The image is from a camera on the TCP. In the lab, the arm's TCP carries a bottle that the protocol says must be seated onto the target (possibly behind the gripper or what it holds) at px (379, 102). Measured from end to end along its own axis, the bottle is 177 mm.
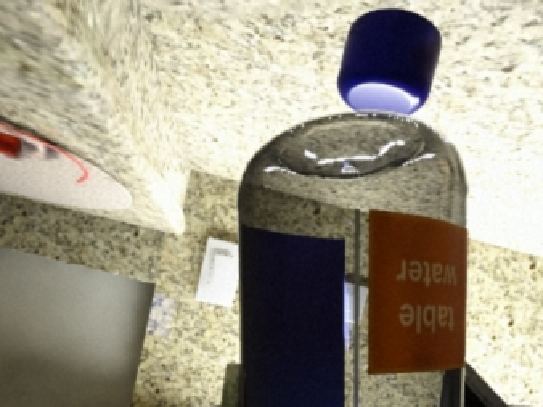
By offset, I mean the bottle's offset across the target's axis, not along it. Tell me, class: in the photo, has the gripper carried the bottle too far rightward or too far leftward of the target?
It has carried it too far leftward.
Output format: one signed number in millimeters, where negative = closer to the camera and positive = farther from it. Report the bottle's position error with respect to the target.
-15
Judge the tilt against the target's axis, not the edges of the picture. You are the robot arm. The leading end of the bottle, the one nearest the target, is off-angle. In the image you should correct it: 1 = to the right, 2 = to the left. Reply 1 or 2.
1
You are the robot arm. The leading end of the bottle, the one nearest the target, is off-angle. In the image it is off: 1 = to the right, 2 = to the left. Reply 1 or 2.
2
